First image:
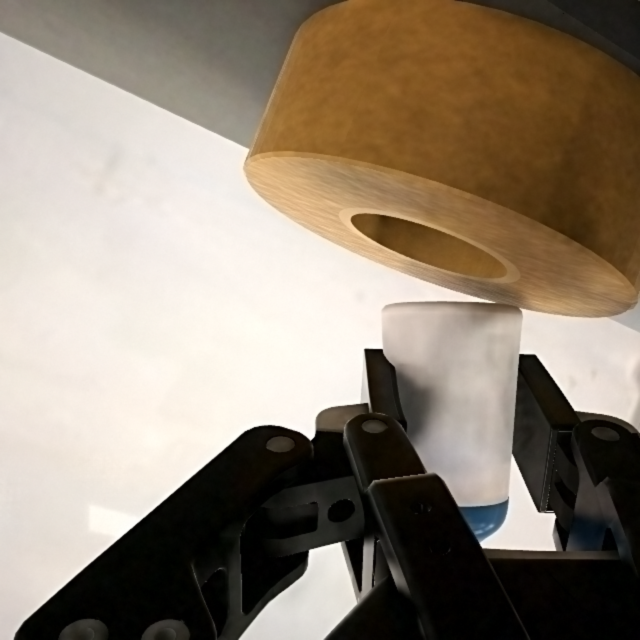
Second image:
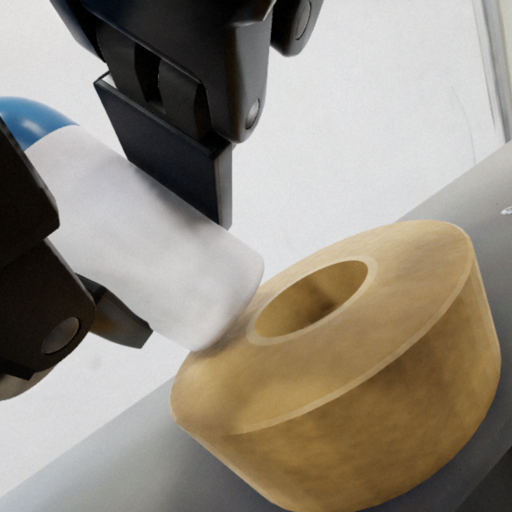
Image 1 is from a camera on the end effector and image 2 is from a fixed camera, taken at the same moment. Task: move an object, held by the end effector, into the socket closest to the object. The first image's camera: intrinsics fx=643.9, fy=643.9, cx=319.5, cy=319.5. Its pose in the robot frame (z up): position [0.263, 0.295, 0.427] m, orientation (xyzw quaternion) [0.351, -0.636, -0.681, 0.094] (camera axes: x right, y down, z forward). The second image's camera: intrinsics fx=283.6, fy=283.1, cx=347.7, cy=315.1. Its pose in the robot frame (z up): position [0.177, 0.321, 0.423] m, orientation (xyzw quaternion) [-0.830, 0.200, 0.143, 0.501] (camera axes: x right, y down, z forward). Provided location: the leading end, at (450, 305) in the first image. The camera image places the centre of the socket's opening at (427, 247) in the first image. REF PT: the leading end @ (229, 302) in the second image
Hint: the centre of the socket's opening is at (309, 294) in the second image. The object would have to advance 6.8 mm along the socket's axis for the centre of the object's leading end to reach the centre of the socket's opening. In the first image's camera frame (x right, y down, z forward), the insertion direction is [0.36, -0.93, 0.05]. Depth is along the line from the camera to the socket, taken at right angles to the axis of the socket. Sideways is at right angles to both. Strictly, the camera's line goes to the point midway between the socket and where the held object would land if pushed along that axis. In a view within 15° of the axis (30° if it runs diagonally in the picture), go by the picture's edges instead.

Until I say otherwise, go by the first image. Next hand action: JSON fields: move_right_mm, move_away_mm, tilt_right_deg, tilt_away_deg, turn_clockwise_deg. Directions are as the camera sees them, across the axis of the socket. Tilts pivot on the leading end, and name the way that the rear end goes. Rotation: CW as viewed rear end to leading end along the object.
{"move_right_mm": -9.7, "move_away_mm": -23.0, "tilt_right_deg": -19, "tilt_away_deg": -4, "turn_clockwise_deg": 0}

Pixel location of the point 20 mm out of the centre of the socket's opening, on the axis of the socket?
(394, 333)

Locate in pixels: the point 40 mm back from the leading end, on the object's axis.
(447, 467)

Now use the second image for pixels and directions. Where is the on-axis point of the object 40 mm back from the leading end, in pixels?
(70, 202)

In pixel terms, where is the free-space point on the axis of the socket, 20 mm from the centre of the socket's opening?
(269, 229)

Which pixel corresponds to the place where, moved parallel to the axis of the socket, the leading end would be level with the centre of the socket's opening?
(243, 319)

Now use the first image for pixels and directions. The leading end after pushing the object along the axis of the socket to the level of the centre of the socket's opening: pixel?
(459, 280)

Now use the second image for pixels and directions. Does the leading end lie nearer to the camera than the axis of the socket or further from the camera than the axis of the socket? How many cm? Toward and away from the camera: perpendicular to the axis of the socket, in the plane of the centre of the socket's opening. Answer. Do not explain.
further, 1.5 cm

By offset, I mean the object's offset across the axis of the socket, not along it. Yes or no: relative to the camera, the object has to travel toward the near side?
Yes
